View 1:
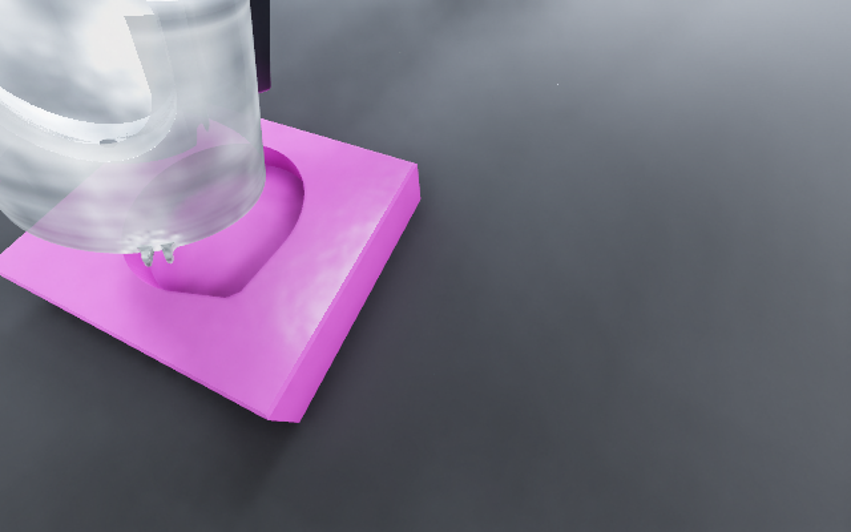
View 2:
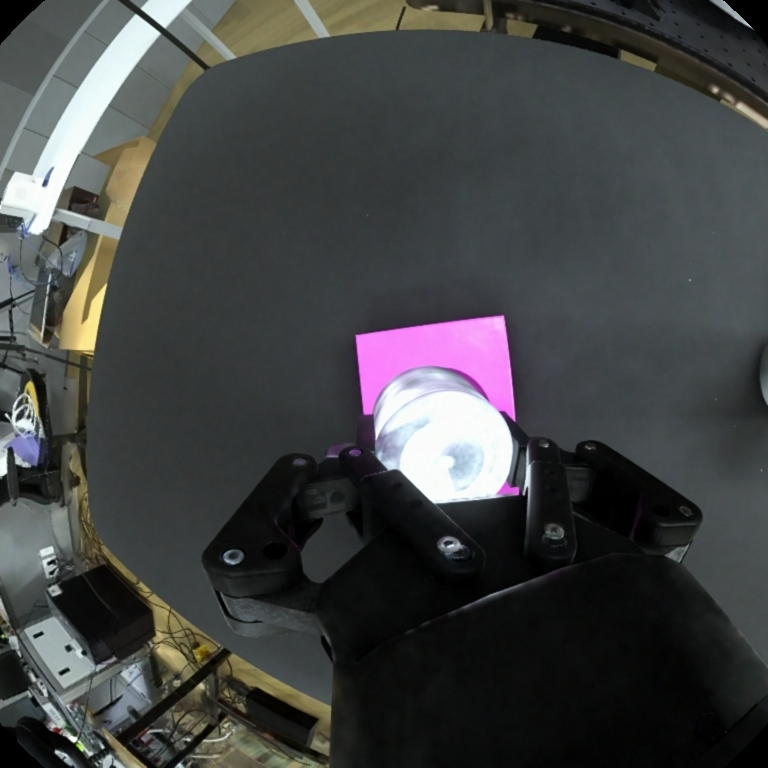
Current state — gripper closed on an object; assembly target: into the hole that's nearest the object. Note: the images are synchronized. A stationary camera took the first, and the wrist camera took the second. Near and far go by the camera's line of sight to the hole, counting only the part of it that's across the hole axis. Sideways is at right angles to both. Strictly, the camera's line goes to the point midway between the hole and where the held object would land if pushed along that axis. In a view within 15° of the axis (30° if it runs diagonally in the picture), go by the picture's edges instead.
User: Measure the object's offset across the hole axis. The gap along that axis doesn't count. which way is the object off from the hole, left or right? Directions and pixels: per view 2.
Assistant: left

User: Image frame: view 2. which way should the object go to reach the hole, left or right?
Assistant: right

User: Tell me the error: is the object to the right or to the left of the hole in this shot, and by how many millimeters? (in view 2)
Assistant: To the left, 4.4 millimeters

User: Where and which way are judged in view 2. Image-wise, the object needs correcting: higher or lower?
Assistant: Lower

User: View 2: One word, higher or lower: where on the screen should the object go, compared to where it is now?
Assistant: lower

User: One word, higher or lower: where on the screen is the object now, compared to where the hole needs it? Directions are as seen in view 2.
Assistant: higher

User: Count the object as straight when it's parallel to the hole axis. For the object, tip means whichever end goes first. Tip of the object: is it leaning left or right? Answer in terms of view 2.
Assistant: Left.

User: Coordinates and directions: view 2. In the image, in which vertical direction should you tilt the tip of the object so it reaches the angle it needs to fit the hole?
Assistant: Down
